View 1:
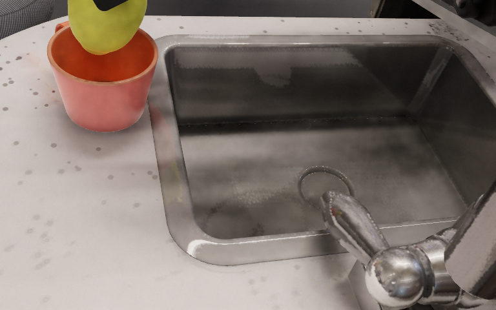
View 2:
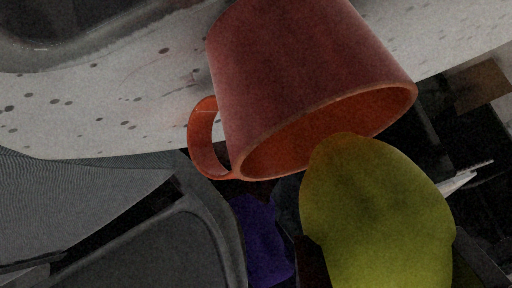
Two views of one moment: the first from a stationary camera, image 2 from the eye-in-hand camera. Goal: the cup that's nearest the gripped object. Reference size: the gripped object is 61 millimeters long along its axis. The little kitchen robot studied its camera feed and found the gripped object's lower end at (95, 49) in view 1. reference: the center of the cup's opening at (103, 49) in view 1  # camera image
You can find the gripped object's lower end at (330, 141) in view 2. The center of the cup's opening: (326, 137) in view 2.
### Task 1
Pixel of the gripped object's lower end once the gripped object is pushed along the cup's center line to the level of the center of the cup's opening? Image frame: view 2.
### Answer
(330, 139)

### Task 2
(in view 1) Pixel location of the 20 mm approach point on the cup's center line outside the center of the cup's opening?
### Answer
(102, 17)

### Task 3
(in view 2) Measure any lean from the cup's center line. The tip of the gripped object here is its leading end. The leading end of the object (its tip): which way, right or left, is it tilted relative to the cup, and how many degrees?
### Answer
Left, 2°

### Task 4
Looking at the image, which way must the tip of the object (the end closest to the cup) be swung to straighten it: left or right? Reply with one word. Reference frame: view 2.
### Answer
right

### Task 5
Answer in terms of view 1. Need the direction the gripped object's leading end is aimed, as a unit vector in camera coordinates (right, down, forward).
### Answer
[-0.36, 0.65, 0.67]

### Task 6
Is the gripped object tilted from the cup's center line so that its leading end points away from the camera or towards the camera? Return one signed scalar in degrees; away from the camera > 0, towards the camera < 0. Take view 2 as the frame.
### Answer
12

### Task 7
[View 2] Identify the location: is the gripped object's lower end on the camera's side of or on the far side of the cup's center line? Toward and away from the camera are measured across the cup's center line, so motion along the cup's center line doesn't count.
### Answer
Far side

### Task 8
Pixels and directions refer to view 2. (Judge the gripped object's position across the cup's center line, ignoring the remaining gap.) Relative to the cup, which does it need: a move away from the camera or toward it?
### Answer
toward

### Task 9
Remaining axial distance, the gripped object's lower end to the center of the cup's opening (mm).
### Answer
0.6 mm

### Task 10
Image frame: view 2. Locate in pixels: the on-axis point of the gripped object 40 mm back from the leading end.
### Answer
(394, 261)

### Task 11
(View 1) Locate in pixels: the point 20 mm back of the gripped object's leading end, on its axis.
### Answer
(102, 18)

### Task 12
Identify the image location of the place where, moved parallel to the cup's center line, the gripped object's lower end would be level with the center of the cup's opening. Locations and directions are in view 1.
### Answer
(95, 49)

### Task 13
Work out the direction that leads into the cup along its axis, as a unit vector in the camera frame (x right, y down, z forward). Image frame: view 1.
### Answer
[-0.16, 0.68, 0.72]

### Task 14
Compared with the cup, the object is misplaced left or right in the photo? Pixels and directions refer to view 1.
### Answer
Left

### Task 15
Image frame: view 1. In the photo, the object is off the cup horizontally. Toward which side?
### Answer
The left side

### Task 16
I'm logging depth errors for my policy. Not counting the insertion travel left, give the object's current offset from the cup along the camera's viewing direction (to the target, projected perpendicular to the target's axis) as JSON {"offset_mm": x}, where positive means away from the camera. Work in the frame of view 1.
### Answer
{"offset_mm": -0.8}

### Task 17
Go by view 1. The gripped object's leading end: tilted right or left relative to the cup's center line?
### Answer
Left

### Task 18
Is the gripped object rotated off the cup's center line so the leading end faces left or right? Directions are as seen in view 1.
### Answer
Left
